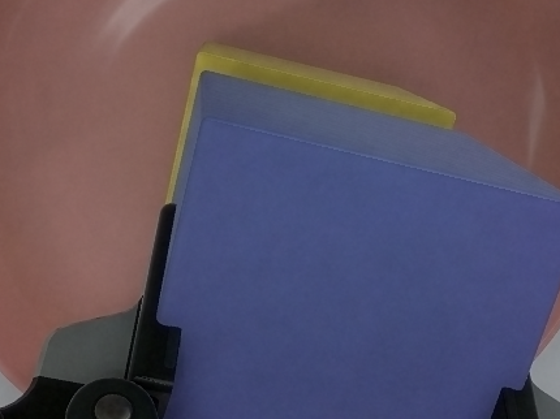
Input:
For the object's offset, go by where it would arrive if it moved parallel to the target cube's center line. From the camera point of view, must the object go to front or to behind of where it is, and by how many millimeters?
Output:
To front, 3 mm
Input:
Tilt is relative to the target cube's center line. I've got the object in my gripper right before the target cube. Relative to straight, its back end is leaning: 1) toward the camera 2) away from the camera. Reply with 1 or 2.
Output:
2
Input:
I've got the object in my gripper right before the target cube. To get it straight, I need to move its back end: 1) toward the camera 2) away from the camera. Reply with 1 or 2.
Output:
1
